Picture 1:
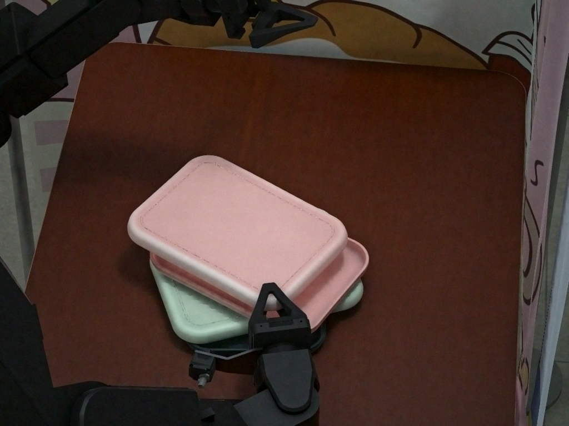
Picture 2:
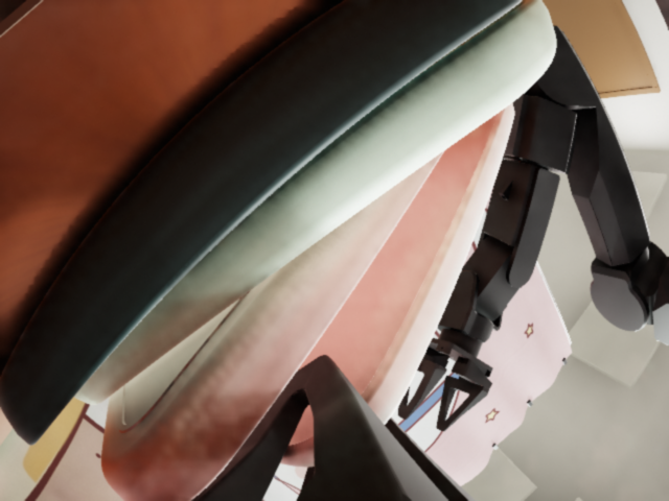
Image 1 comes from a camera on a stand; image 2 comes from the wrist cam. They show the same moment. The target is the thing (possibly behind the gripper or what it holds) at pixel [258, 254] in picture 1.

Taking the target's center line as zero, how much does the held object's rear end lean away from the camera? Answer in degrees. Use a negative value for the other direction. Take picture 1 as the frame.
0

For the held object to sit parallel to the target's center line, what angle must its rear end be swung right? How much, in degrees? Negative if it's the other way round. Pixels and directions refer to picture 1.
1

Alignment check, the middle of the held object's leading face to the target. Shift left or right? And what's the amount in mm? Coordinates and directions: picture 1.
25.6 mm right

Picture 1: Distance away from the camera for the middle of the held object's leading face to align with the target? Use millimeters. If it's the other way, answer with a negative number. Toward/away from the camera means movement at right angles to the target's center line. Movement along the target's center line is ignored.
-17.5

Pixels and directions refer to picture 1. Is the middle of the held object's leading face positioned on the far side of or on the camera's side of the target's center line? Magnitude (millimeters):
17.5 mm to the far side

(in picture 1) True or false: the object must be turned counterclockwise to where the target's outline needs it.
True

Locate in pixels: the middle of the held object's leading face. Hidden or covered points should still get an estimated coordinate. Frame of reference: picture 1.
(237, 233)

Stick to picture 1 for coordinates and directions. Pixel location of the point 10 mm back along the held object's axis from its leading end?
(237, 228)

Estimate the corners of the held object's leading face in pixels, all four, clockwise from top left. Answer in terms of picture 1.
(115, 232), (203, 152), (359, 234), (274, 321)

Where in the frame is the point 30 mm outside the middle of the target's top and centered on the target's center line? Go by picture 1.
(258, 237)

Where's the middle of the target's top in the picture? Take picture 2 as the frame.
(288, 239)

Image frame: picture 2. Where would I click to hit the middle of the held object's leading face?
(345, 225)

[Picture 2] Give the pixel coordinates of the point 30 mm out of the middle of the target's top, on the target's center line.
(327, 281)

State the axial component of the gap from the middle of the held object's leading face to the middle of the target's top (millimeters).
18.4

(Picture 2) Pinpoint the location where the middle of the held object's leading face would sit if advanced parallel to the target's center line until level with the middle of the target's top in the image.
(323, 200)

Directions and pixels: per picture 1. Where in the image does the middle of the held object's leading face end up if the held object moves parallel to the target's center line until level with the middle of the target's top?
(237, 244)
